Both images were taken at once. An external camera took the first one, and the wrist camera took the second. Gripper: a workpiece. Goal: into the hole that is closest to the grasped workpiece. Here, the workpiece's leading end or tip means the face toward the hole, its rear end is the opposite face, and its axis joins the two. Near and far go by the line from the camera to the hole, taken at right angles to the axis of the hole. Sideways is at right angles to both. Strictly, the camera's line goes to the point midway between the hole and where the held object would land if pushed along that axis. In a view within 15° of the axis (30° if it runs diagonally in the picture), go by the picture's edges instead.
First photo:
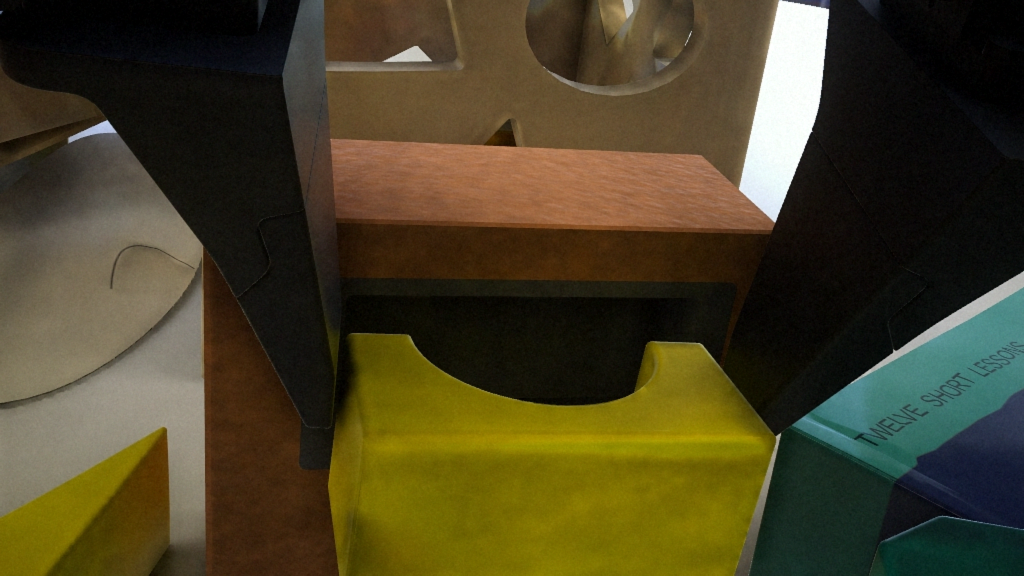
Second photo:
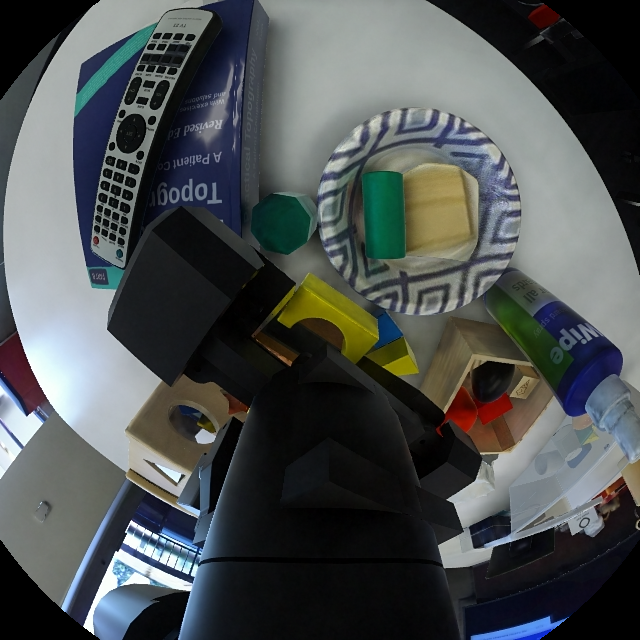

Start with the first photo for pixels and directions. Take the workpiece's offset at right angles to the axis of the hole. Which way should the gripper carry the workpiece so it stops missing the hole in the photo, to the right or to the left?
It should carry it to the right.
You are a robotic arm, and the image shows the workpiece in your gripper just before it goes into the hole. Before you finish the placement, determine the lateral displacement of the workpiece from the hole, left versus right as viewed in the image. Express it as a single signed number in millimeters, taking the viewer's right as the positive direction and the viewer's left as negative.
-2.7 mm
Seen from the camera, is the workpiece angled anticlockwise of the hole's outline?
No
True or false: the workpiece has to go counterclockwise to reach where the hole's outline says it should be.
True.
